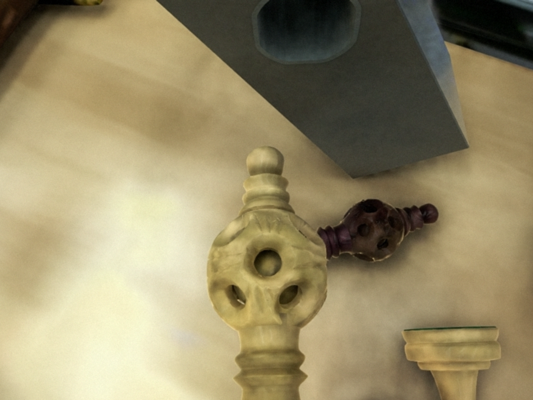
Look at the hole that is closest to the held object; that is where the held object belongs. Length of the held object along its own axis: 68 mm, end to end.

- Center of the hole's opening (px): (306, 28)
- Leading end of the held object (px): (265, 149)
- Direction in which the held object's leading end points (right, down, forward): [-0.03, -0.92, 0.39]
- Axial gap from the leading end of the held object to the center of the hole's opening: 33.0 mm
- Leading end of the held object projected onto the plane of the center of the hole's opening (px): (262, 22)
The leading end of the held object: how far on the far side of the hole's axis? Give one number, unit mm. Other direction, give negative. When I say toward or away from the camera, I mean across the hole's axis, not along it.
-2.7
